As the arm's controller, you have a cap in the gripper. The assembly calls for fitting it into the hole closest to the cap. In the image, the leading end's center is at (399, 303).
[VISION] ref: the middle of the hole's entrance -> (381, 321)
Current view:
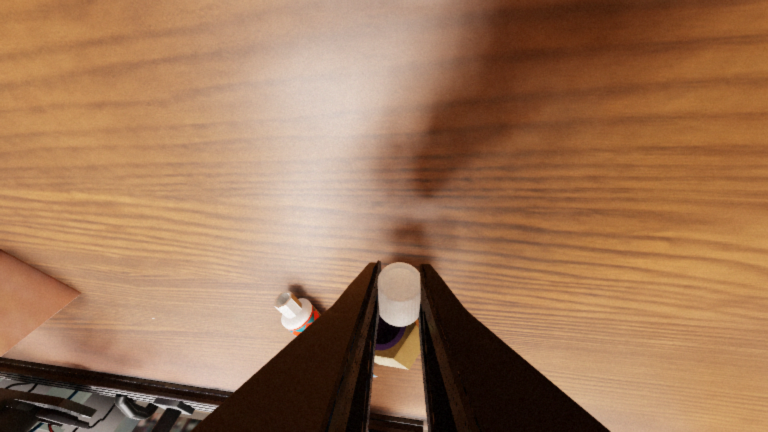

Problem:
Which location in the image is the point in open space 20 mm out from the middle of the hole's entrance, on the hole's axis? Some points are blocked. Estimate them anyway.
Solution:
(365, 306)

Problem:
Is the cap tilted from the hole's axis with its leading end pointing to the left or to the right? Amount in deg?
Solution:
left, 16°

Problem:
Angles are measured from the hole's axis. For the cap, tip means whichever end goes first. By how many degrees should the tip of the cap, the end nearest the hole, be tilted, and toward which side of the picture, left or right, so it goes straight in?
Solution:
16° to the right

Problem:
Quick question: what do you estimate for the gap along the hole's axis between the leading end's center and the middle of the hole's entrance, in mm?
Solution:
15.1 mm

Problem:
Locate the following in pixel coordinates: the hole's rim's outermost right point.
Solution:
(401, 319)

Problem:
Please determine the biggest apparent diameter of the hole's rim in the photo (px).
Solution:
44 px

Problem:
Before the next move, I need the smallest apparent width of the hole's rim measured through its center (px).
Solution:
38 px

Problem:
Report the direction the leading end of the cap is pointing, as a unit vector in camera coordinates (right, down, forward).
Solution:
[0.03, 0.72, 0.69]

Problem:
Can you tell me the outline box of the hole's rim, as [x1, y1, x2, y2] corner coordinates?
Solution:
[362, 300, 401, 344]

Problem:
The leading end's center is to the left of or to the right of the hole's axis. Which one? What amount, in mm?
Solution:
right, 12.2 mm

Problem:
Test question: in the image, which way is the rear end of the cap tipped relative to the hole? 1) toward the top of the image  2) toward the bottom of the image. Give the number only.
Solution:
1

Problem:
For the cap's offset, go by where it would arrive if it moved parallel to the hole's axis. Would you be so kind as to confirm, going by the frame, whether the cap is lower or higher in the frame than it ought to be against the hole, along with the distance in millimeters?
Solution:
Higher, 1.2 mm

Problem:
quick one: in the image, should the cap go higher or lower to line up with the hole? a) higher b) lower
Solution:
b

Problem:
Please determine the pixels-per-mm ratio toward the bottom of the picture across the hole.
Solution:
2.3

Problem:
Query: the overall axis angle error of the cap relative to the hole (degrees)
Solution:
17°
